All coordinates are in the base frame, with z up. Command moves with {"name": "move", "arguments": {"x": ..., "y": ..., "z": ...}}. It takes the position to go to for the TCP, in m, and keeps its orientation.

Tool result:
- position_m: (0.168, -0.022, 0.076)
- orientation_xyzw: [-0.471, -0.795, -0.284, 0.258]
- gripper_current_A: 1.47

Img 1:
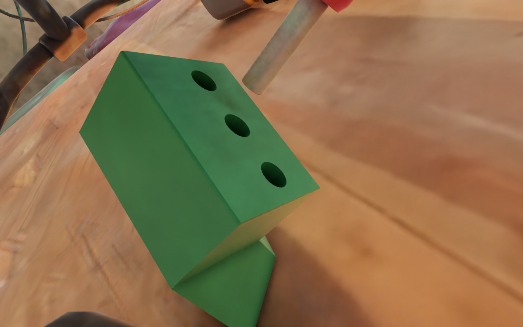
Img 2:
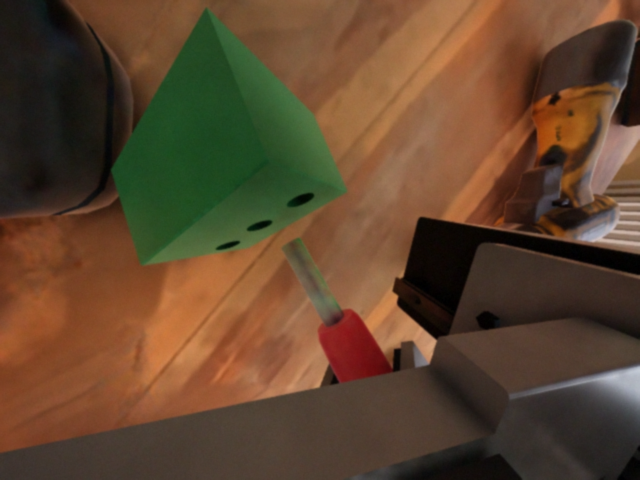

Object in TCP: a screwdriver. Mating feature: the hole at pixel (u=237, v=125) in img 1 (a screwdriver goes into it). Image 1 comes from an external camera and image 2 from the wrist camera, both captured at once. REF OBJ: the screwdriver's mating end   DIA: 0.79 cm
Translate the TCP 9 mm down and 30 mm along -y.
{"name": "move", "arguments": {"x": 0.168, "y": -0.052, "z": 0.067}}
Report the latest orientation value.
[-0.471, -0.795, -0.284, 0.258]
